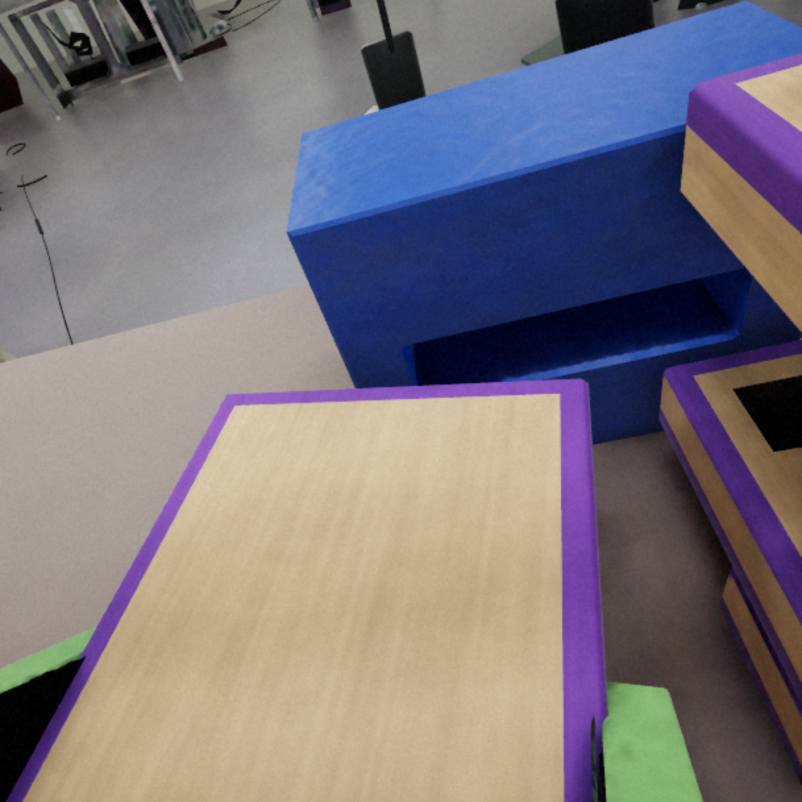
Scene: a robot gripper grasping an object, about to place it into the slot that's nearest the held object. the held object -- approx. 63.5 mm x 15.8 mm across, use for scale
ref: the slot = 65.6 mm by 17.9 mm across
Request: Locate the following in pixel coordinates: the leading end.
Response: [398, 415]
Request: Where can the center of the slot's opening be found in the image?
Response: [570, 342]
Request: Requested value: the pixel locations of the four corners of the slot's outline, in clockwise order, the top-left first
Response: [400, 346], [754, 265], [739, 338], [420, 405]
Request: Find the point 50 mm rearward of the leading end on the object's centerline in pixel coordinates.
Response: [317, 729]
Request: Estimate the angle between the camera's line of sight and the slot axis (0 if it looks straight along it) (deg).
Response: 45°
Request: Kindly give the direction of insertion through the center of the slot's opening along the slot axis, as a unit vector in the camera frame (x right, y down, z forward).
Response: [-0.03, -0.70, 0.71]
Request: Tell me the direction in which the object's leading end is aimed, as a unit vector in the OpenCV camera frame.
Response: [0.21, -0.69, 0.70]
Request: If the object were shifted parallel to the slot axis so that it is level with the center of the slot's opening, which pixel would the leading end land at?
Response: [393, 347]
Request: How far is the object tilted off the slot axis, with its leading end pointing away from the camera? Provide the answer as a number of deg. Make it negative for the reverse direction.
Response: 4
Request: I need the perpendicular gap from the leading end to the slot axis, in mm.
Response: 35.4 mm
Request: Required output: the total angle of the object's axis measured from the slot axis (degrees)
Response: 14°
